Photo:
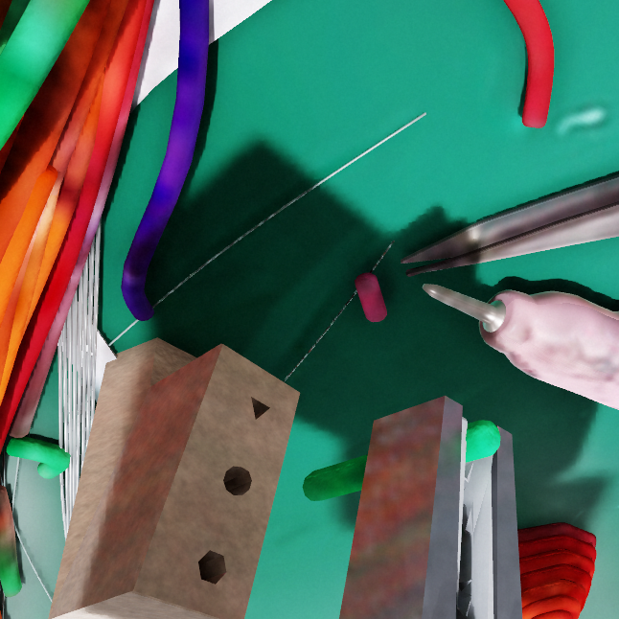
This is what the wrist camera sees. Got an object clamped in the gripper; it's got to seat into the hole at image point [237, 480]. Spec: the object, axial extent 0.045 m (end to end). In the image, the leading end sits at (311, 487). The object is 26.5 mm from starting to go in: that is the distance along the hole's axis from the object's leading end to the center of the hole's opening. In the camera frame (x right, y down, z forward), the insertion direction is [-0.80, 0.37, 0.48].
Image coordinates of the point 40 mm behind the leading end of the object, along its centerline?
(469, 442)
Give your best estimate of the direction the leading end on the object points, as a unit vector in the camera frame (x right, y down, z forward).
[-0.79, 0.31, 0.54]
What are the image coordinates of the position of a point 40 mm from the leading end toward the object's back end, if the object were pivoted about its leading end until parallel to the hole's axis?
(471, 424)
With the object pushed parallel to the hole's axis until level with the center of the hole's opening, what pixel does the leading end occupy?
(229, 519)
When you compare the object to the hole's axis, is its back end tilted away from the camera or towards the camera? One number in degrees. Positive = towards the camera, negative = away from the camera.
4
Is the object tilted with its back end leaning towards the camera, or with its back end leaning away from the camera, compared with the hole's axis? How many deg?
towards, 4°
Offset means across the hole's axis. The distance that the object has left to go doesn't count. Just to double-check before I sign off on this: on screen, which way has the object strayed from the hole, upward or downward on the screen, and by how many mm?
Downward, 7 mm
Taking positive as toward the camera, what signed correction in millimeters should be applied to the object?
-5 mm
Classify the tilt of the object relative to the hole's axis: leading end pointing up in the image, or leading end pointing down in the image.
up
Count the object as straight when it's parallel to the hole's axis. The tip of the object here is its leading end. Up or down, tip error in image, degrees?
Up 4°
